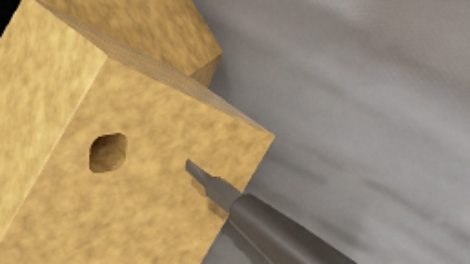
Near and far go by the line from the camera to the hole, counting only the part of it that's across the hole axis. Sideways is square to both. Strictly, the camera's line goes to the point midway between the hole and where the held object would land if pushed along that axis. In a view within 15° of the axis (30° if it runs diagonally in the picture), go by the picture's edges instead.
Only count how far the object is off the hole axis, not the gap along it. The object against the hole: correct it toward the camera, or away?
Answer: away
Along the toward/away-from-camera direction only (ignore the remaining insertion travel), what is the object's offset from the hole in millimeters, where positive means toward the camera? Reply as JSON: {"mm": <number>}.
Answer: {"mm": 8.0}
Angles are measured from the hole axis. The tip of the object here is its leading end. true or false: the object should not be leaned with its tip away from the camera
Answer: false
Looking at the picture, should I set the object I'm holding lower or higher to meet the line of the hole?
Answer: lower
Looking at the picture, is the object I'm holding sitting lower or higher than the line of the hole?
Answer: higher
